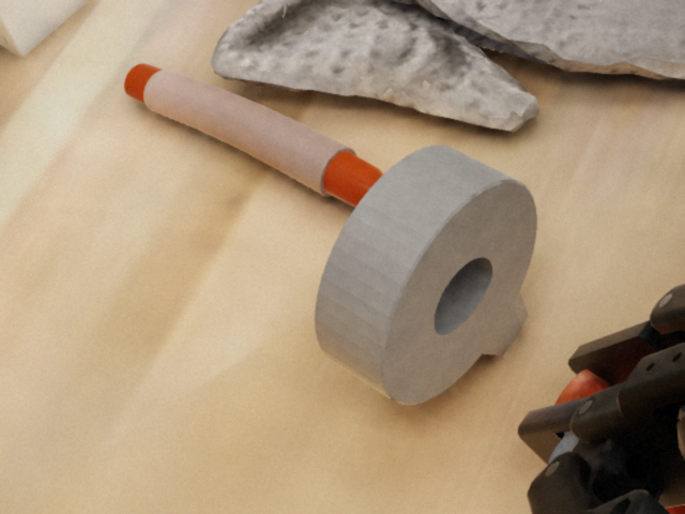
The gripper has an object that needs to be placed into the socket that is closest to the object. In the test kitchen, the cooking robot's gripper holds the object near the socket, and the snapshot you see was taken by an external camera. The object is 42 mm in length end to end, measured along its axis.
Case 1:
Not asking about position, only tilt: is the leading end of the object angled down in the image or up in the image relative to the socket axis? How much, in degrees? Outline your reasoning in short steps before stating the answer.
Leading end at (565, 399)
10 mm back along its center line: (600, 421)
If it were straight, that would be at (599, 419)
The difference has a component of 1.7 px down in the image
At about 4.07 px/mm, that's 1.7 / 4.07 = 0.4 mm
Its back end leans asin(0.4 / 10) = 2° that way, so its leading end points up in the image
Answer: Up, 2°

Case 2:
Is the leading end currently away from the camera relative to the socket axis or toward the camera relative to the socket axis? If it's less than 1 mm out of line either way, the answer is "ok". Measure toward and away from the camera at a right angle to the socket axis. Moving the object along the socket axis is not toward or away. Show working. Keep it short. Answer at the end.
Leading end at (565, 399), socket at (464, 295)
Gap along the axis ≈ 33.5 mm
Pushed straight in, it lands at (459, 335)
Its miss has a component of 16.5 px away from the camera
Scale that way ≈ 1.59 px/mm
Offset = 16.5 / 1.59 = 10.4 mm
Answer: Away

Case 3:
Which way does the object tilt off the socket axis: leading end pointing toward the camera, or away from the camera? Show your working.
If it were straight, the object would be seen about 72° from end-on
It's seen about 79° from end-on
Its back end leans 79 - 72 = 7° away from the camera, so its leading end points toward the camera
Answer: Toward
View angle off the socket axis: 65°
